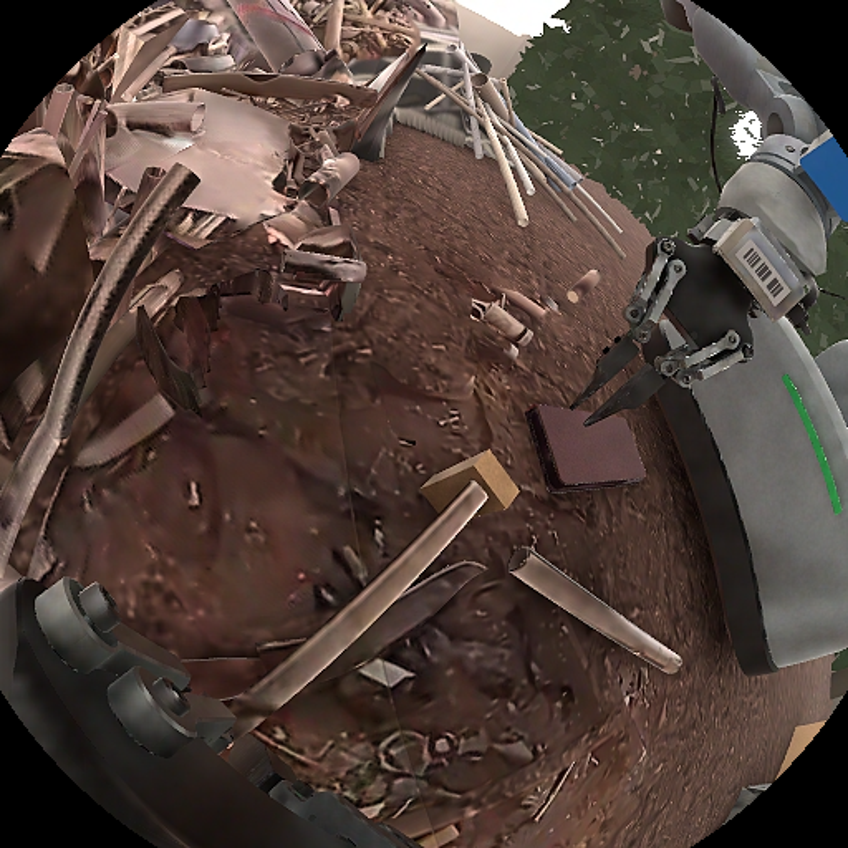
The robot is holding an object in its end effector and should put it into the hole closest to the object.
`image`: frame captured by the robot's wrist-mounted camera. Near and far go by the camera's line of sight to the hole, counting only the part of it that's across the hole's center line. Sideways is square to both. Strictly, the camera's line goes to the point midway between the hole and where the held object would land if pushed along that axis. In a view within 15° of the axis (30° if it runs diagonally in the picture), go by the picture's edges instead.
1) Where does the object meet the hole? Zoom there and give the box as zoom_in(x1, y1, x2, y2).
zoom_in(380, 410, 550, 580)
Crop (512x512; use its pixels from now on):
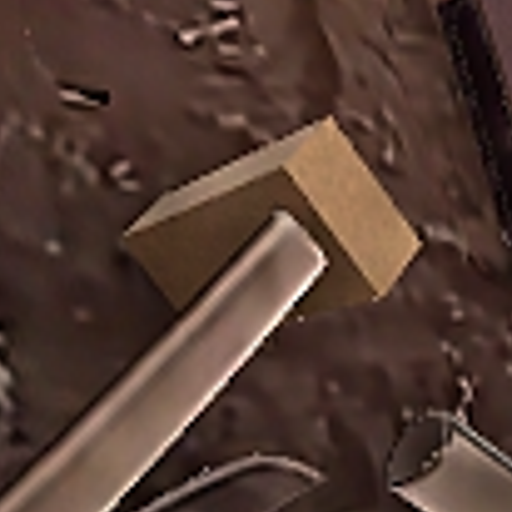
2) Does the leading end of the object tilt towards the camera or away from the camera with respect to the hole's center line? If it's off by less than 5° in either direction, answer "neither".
neither
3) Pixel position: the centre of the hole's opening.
x=297, y=232
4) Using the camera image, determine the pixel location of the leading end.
x=301, y=236
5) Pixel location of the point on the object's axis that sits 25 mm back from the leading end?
x=224, y=323
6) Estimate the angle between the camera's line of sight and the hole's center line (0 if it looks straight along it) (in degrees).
52
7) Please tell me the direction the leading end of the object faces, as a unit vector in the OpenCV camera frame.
[0.62, -0.47, 0.63]
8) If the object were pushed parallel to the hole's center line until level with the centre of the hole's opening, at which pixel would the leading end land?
x=303, y=234
